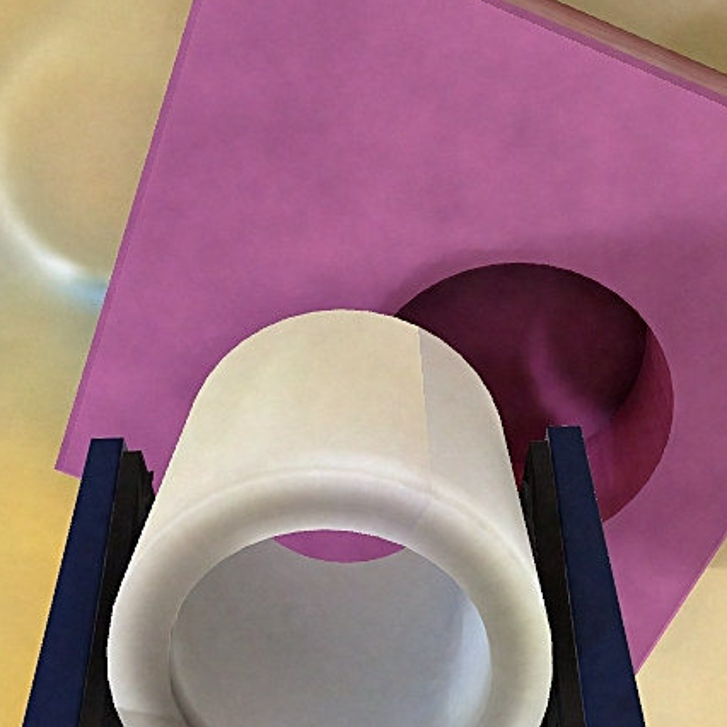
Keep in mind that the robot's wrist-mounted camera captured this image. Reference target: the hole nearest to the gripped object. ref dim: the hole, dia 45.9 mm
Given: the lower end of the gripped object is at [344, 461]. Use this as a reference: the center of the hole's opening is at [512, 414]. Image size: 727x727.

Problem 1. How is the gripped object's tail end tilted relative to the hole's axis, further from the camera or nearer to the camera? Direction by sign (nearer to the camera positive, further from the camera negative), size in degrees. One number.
3
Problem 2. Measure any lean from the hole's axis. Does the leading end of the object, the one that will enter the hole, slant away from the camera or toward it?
away
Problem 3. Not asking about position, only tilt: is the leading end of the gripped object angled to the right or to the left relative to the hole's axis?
Left
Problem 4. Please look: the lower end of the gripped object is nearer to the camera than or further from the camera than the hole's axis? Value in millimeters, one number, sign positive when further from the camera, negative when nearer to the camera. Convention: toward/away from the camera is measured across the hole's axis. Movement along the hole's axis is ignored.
-1.3
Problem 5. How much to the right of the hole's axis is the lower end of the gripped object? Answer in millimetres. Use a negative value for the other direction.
-22.7
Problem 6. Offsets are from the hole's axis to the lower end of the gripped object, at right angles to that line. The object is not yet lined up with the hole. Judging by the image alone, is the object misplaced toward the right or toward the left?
Toward the left
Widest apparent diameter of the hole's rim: 317 px
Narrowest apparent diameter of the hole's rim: 284 px
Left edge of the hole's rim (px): [355, 405]
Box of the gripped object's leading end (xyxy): [185, 308, 504, 597]
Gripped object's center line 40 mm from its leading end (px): [332, 630]
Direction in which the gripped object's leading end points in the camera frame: [0.02, -0.43, 0.90]
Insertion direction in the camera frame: [0.09, -0.47, 0.88]
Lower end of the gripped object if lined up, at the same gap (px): [517, 480]
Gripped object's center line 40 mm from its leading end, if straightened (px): [306, 643]
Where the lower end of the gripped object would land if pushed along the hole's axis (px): [357, 397]
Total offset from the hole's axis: 22.8 mm
